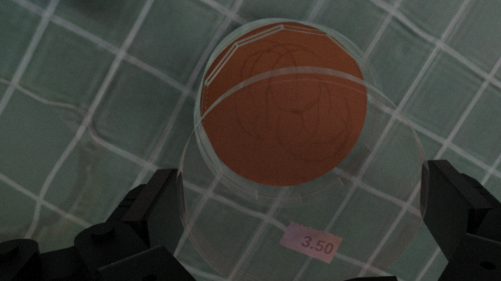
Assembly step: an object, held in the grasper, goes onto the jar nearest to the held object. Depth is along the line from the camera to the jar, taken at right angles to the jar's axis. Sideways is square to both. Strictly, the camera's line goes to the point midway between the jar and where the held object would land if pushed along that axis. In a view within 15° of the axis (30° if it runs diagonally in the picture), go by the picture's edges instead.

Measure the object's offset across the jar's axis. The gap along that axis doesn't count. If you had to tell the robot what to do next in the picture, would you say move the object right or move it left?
I'd say move it right.

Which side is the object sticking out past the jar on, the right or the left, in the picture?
left

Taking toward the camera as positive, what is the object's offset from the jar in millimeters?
-12.7 mm

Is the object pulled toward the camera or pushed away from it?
pushed

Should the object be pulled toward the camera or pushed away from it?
pulled

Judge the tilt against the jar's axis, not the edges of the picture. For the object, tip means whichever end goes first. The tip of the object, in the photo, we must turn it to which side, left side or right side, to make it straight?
left

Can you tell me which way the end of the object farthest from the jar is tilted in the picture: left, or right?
Left

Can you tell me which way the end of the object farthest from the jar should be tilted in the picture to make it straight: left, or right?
Right
